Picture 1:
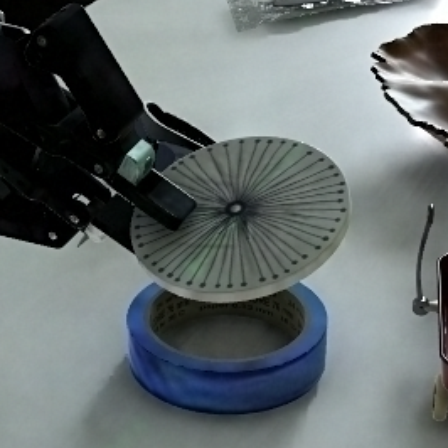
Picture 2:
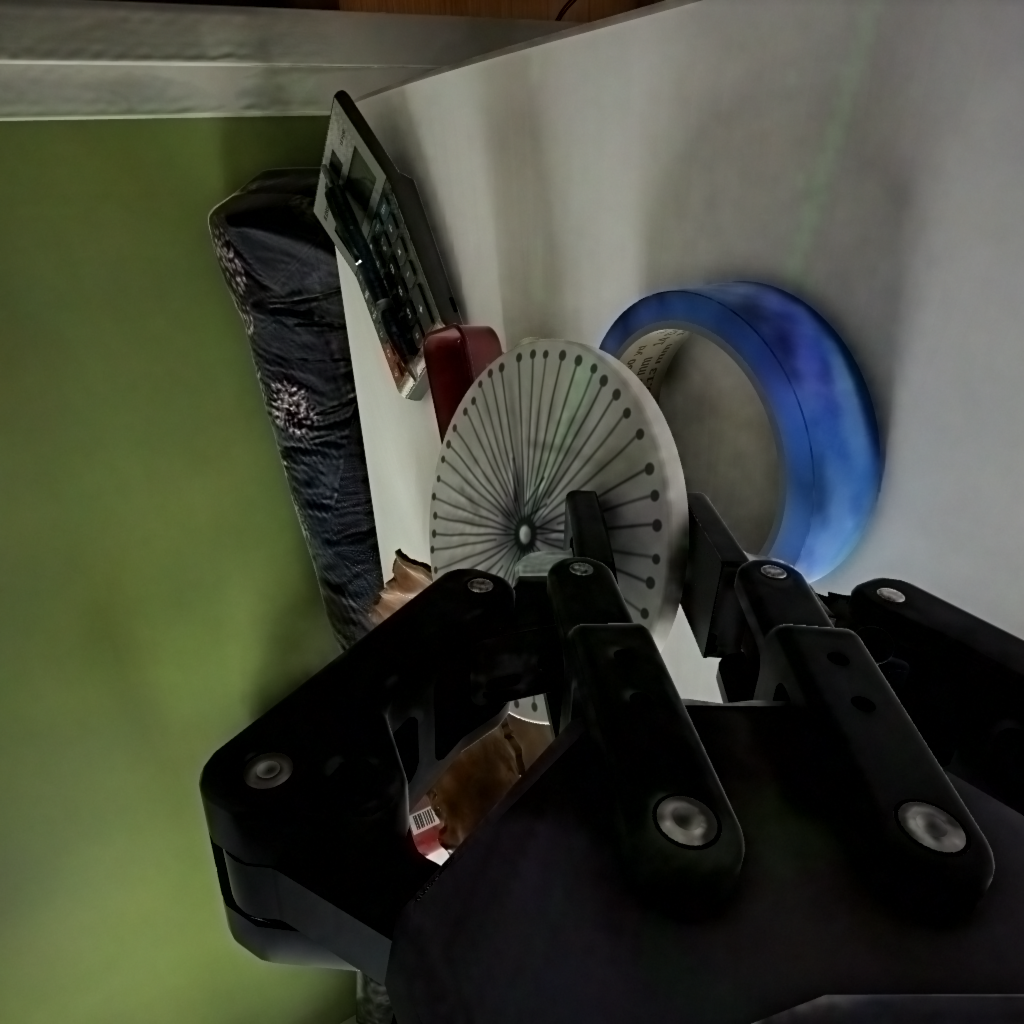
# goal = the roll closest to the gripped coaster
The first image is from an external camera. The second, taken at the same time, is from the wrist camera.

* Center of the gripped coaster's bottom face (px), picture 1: [241, 221]
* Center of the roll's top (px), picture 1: [226, 314]
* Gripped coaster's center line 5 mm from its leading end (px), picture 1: [239, 214]
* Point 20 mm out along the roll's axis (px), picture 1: [227, 279]
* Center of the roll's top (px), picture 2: [676, 458]
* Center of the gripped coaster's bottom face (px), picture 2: [544, 530]
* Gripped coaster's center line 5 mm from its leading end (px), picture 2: [530, 530]
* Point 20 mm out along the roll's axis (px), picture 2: [622, 473]
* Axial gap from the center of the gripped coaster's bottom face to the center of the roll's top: 45.2 mm
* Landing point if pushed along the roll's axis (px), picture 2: [670, 491]
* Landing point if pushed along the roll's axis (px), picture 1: [240, 303]

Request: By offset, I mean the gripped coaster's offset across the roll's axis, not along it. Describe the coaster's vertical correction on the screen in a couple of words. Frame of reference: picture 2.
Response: Move it up

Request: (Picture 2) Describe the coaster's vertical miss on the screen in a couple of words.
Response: Too far down

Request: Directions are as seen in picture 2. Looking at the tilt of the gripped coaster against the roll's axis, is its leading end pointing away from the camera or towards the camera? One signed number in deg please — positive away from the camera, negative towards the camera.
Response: 13.6

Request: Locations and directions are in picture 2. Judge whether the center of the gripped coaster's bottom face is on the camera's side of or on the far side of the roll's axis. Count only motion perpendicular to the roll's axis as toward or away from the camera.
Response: Far side

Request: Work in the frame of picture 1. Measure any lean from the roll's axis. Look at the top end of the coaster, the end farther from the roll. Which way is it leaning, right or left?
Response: Left

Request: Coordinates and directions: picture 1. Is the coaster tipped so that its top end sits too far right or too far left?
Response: left
